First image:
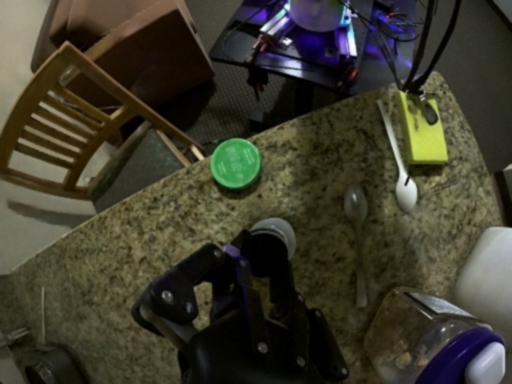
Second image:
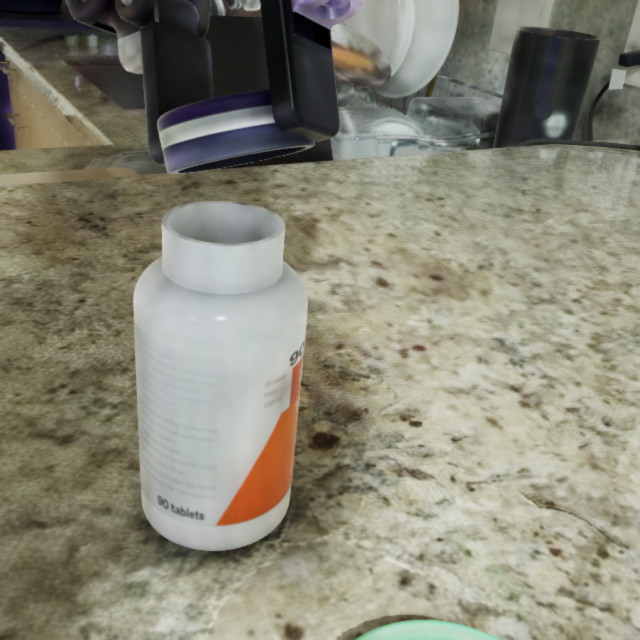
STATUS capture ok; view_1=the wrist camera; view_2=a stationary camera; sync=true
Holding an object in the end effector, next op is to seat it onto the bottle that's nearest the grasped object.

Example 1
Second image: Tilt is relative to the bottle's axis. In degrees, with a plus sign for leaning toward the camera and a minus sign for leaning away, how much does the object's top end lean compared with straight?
-20°
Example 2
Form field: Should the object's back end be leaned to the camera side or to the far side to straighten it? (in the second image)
The back end should be leaned 20° to the camera side.
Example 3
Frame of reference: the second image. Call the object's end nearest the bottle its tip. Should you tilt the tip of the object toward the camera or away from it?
away
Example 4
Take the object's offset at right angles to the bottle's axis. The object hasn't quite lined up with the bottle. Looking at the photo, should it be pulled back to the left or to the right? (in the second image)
It should be pulled back to the left.
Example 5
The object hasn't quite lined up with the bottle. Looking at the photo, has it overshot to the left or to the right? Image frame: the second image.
It has overshot to the right.
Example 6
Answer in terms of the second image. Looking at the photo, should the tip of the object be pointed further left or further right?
It should be pointed further left.
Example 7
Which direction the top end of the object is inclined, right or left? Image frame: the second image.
It is inclined to the left.
